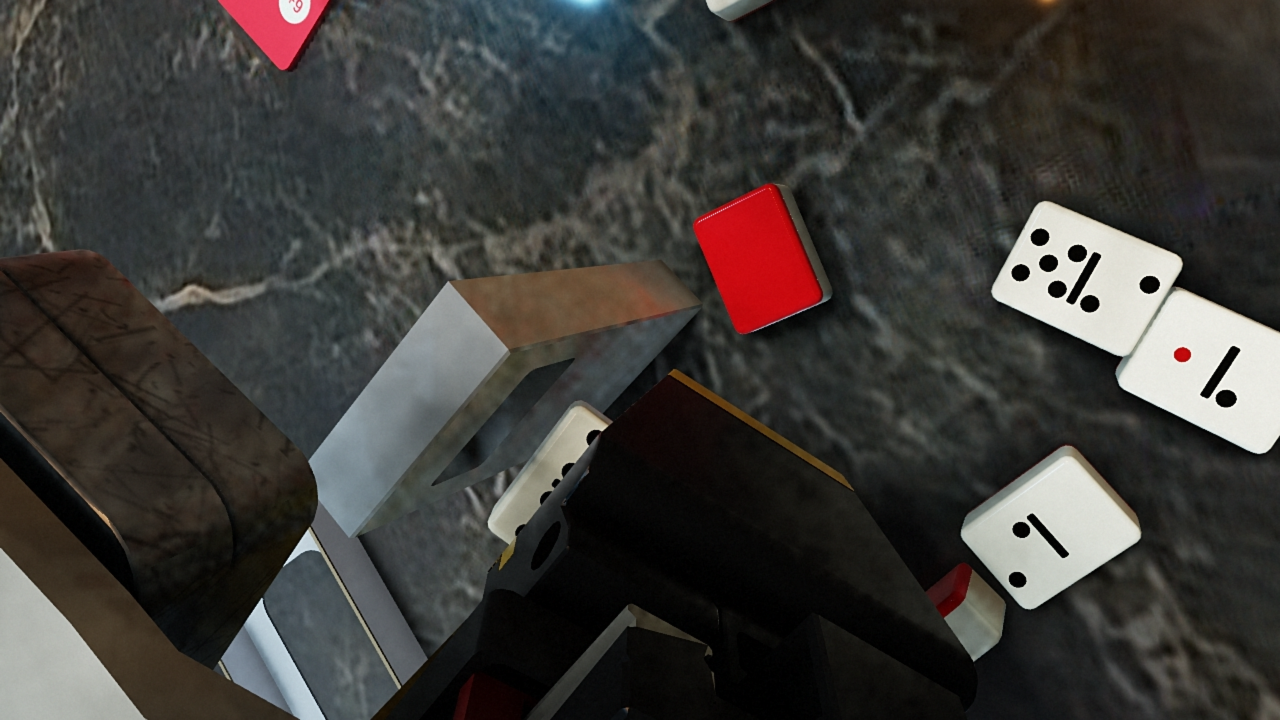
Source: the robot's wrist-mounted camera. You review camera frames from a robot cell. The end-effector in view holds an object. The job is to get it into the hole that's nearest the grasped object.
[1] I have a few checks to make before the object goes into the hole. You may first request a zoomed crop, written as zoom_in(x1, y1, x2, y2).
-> zoom_in(370, 300, 640, 570)
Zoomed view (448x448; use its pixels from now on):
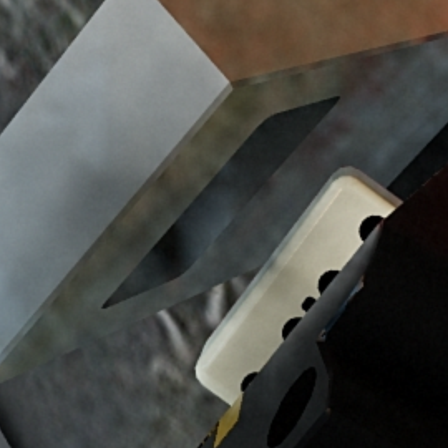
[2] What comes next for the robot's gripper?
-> Swing the object's tail end 13° left and 14° to the near side, pivoting on its leading end. Turn it 22° counterclockwise, as seen from its tail end. Then guide it straight in.
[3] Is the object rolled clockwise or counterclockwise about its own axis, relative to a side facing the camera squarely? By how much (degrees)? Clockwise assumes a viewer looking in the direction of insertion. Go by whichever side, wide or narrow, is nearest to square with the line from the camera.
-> counterclockwise, 9°
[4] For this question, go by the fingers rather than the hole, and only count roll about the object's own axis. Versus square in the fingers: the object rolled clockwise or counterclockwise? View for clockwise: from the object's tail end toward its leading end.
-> clockwise
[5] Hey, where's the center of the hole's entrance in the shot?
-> (221,202)
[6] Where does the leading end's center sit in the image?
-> (268,262)
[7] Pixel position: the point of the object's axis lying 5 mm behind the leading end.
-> (303,288)
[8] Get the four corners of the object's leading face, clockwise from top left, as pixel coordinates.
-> (343,158), (342,168), (186,375), (198,350)
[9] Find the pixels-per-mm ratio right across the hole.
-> 8.7
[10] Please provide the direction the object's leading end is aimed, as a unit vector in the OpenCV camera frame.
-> [-0.80, -0.60, -0.08]
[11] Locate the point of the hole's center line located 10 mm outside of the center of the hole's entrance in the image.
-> (276,266)
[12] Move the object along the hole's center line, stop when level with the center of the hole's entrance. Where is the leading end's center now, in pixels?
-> (218,204)
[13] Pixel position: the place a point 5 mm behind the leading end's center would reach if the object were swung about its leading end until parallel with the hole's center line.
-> (296,295)
